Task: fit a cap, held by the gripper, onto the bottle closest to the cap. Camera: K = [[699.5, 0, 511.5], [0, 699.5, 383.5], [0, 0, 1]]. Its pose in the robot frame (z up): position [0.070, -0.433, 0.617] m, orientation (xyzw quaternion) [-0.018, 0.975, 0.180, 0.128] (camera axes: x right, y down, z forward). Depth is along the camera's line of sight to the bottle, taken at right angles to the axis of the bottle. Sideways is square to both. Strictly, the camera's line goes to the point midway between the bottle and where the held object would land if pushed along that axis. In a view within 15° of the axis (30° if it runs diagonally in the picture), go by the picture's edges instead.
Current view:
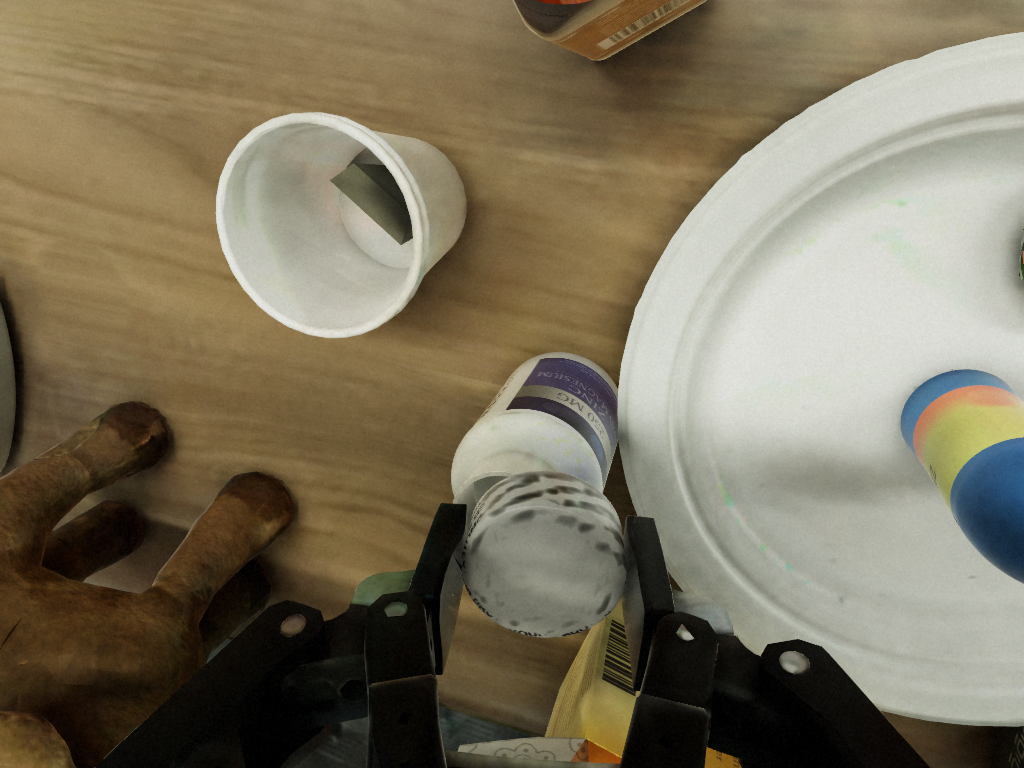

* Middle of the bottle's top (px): [505, 523]
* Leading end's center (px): [545, 532]
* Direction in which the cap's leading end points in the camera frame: [0.09, -0.38, 0.92]
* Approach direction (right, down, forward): [0.26, -0.35, 0.90]
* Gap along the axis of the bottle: 6.7 mm
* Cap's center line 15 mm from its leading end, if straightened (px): [532, 566]
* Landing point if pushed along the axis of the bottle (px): [551, 519]

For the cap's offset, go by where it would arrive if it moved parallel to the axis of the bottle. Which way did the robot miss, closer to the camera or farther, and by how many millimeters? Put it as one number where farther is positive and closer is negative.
-7.3 mm

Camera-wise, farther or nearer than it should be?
Nearer

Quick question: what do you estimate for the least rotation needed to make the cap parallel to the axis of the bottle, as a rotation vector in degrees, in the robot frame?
[2, 10, 0]

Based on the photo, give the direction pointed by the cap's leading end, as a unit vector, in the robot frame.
[0.17, -0.03, -0.99]

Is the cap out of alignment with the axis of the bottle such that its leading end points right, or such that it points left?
Left

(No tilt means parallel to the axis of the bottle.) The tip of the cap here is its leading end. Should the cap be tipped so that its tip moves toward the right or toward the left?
Its tip should move toward the right.

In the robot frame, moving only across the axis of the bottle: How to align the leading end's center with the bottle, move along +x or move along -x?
+x

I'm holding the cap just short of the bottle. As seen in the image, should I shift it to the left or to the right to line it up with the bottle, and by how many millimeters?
To the left, 10.6 mm
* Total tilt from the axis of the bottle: 10°
